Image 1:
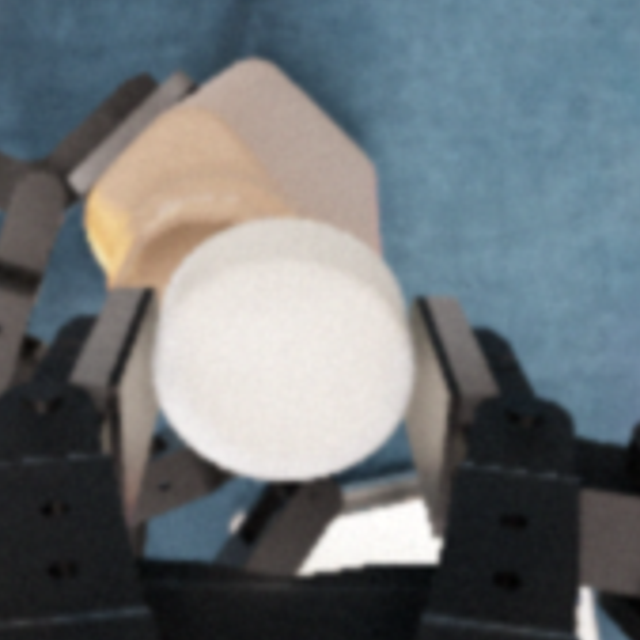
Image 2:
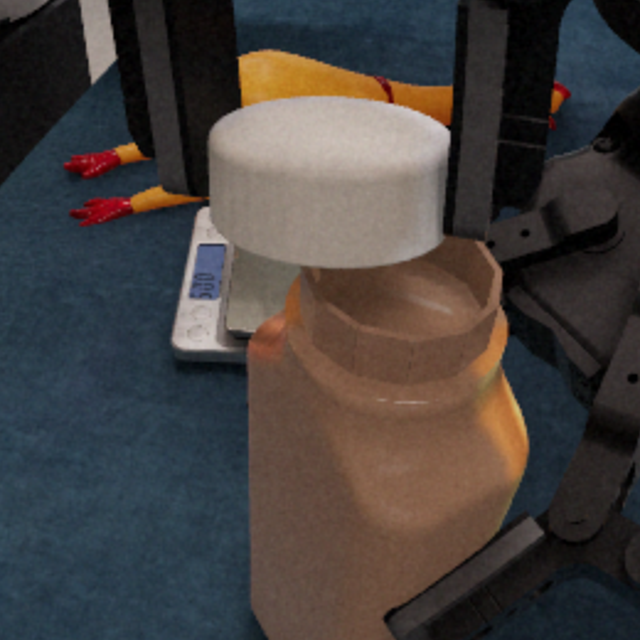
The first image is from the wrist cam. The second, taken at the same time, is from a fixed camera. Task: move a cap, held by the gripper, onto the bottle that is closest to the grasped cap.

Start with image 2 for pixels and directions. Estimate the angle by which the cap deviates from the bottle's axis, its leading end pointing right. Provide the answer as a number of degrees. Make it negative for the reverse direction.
1
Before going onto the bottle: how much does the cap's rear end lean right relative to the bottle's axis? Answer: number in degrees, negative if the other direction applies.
-1
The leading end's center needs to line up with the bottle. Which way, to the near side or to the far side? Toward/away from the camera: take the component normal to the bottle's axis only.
Near side
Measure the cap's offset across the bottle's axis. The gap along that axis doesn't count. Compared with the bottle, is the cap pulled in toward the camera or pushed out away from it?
Pushed out
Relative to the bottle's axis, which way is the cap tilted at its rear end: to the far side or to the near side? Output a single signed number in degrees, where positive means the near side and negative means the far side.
-13
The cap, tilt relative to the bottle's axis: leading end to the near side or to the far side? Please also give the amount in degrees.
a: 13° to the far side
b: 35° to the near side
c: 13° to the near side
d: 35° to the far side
c
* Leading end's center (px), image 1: (284, 328)
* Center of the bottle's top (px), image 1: (209, 310)
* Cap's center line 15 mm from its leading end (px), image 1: (283, 381)
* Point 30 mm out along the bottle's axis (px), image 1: (180, 377)
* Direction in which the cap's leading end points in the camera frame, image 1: [-0.04, -0.48, 0.88]
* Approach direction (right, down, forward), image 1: [0.00, -0.28, 0.96]
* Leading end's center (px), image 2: (329, 214)
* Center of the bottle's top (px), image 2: (403, 268)
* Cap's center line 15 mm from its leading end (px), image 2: (333, 129)
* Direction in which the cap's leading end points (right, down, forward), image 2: [0.03, 0.89, 0.46]
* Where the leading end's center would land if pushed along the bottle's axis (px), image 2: (327, 252)
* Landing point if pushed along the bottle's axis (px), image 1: (288, 312)
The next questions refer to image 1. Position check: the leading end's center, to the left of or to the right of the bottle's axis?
Right
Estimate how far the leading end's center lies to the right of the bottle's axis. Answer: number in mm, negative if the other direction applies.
13.0
